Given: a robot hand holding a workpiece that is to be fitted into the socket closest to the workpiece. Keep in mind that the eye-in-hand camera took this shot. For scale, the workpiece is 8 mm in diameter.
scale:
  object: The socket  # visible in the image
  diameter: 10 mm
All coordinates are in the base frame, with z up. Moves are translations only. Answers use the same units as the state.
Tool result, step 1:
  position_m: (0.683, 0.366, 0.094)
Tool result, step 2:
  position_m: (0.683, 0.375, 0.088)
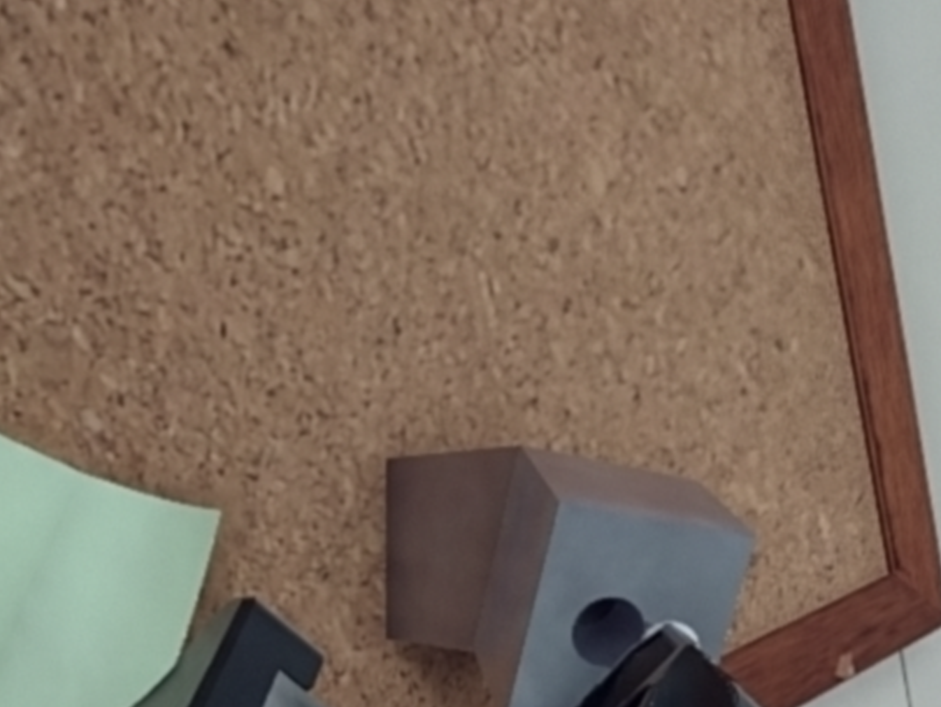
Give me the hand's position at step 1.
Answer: (0.683, 0.366, 0.094)

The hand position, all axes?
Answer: (0.683, 0.375, 0.088)
